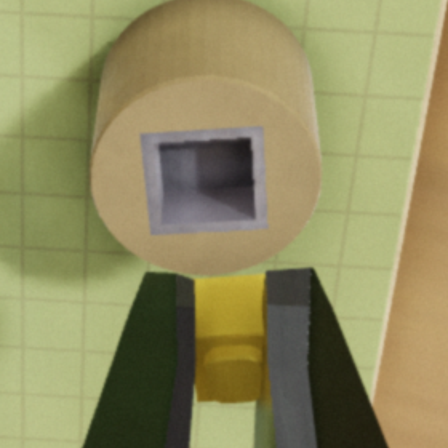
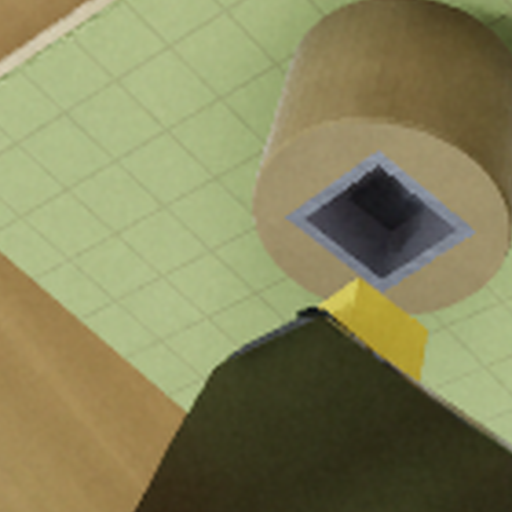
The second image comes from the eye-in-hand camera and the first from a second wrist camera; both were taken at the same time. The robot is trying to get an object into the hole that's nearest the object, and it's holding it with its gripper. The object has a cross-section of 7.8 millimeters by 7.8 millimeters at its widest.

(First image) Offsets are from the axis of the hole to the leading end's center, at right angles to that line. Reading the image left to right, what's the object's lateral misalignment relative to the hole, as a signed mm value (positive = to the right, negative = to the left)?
+3 mm
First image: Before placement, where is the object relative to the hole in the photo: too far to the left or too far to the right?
It's too far to the right.
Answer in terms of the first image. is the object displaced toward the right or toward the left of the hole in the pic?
toward the right
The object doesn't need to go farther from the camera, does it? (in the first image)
No, it doesn't.
